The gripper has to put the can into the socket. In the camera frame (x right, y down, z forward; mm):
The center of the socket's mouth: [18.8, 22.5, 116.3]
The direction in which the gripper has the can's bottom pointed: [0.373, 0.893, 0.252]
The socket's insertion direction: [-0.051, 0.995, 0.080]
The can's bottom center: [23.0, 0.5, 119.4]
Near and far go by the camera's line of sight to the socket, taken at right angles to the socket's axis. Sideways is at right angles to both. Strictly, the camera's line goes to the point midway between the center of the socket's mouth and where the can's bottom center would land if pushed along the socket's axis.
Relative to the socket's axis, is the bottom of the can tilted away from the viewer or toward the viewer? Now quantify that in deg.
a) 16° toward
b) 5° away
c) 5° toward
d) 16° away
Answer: d
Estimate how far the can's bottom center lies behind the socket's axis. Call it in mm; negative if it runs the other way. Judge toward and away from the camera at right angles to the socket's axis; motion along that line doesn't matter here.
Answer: 5.3
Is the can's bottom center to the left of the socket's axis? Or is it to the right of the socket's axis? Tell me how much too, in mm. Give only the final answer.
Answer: 2.2 mm right
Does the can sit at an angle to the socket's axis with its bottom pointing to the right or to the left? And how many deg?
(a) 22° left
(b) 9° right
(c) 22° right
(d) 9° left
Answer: c
